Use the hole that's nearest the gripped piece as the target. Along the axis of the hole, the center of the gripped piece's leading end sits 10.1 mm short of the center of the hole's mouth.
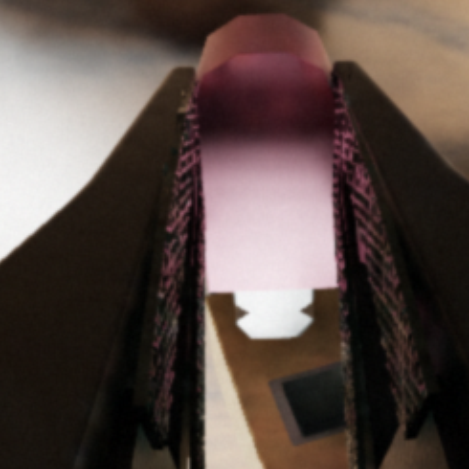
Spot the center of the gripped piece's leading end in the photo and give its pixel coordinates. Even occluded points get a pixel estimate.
(275,328)
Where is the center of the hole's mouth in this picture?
(349,392)
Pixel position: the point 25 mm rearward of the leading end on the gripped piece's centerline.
(270,227)
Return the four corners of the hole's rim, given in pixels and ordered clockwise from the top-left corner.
(280,383), (392,350), (420,399), (302,437)
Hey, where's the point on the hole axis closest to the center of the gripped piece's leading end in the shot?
(352,362)
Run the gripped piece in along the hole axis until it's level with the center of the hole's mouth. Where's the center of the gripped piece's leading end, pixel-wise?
(276,359)
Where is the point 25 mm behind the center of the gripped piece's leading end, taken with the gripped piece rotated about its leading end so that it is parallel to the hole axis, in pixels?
(271,231)
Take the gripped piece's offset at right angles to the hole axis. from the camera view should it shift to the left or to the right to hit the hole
to the right
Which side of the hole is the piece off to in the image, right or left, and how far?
Left, 13.2 mm
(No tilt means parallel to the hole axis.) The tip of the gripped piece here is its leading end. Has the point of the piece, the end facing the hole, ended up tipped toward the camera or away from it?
Toward the camera
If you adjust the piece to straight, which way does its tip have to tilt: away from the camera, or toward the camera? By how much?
Away from the camera, 2 degrees
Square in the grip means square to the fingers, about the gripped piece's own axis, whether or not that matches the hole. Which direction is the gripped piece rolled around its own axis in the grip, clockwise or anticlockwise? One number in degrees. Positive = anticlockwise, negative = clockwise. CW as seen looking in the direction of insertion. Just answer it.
-1
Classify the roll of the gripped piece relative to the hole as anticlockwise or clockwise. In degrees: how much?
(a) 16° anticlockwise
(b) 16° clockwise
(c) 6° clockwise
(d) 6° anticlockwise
b
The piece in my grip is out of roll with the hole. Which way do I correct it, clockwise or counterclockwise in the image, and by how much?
Counterclockwise, by 16°.
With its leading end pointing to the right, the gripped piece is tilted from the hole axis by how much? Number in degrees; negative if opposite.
0
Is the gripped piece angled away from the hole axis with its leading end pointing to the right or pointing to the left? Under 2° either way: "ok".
ok
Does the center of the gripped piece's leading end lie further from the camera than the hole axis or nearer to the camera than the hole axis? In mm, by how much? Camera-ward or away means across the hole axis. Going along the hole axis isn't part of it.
7.4 mm further
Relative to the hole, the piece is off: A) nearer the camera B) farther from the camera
B
